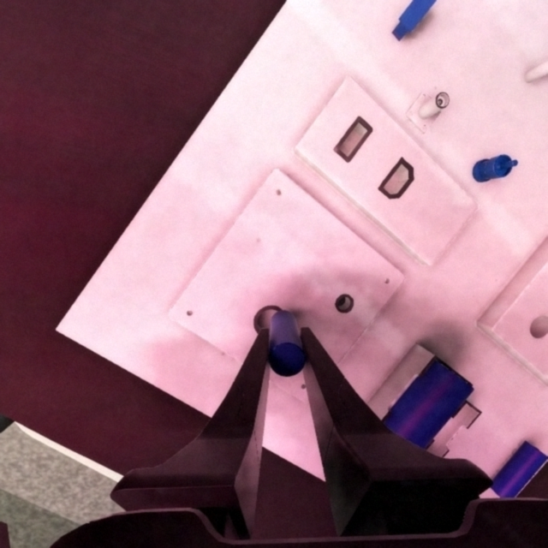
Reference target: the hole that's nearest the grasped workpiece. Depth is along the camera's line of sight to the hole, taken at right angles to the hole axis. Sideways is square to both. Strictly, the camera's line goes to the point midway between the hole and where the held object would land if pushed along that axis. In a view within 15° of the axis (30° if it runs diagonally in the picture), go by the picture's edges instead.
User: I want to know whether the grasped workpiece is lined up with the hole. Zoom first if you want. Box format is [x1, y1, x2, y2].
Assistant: [230, 280, 340, 390]
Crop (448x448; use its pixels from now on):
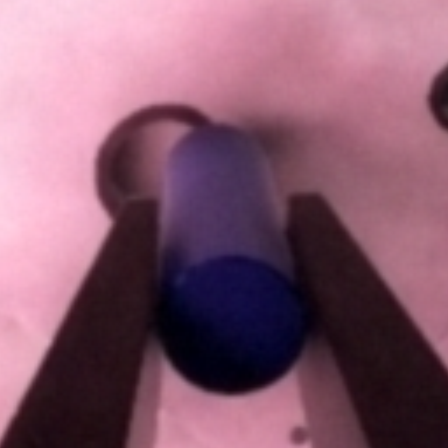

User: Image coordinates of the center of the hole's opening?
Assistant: [164, 173]

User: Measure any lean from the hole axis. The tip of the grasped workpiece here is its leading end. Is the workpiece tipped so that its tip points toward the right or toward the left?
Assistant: Its tip points toward the right.

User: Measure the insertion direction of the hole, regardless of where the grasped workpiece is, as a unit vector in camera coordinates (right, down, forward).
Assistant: [-0.12, -0.17, 0.98]

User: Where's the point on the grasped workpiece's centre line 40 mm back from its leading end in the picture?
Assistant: [227, 287]

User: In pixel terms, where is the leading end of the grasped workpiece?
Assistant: [216, 172]

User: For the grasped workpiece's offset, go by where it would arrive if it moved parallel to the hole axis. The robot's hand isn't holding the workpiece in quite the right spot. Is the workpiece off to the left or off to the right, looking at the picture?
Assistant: It's off to the right.

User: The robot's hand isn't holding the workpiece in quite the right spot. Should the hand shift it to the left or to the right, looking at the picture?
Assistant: It should shift it to the left.

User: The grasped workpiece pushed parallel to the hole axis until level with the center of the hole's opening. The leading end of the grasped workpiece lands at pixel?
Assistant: [213, 165]

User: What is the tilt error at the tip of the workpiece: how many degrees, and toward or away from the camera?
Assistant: 4° away from the camera

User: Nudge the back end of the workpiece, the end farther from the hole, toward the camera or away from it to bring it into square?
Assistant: Away from it

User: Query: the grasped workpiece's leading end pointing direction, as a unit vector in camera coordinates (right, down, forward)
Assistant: [0.01, -0.14, 0.99]

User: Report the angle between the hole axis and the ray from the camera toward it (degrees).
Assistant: 21°

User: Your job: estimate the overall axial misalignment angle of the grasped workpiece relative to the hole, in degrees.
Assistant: 8°

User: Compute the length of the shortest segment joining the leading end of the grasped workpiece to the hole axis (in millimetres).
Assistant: 8 mm
